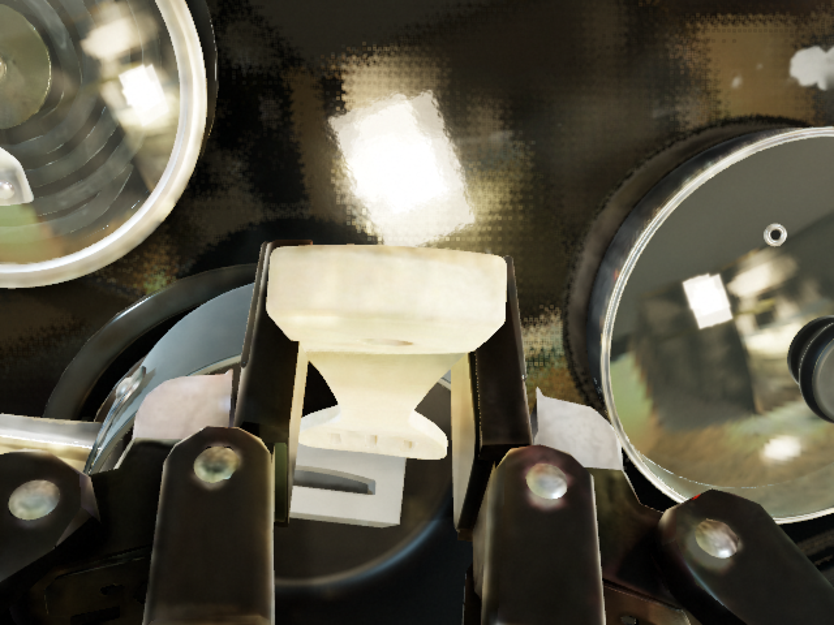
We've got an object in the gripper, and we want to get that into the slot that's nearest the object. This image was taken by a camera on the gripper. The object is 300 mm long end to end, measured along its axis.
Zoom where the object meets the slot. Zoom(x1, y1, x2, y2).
zoom(220, 205, 640, 625)
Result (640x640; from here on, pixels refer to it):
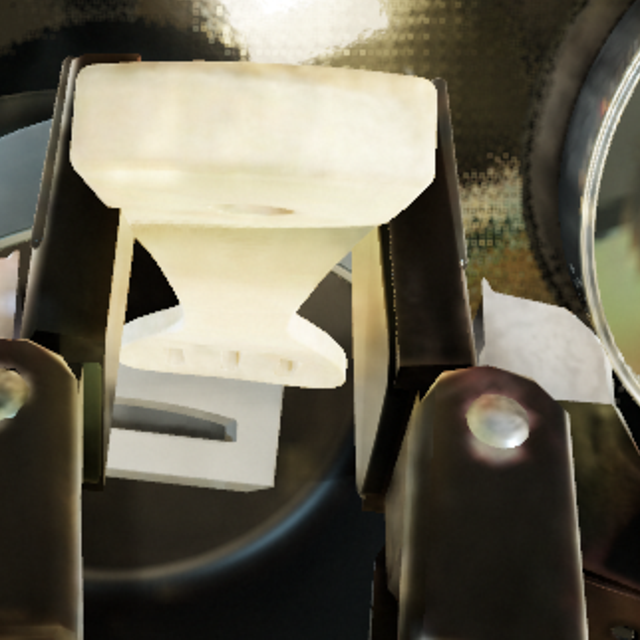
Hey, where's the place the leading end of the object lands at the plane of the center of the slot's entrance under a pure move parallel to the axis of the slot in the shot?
(226, 370)
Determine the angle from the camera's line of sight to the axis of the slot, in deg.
7°
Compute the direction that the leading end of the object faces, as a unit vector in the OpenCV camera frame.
[-0.06, 0.21, 0.98]
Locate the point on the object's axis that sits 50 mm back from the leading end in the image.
(230, 355)
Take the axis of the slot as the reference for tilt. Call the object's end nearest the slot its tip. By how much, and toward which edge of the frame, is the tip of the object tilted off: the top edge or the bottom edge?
3° toward the top edge
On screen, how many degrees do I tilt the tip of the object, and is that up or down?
3°, down
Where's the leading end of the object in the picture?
(228, 368)
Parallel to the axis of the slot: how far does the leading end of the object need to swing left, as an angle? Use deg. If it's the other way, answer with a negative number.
9
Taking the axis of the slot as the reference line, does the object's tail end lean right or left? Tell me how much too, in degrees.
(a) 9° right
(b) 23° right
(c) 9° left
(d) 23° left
c
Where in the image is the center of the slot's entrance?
(141, 415)
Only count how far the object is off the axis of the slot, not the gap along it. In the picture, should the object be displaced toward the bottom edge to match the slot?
Yes
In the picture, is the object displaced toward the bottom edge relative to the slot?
No
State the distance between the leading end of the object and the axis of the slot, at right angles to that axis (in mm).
27 mm
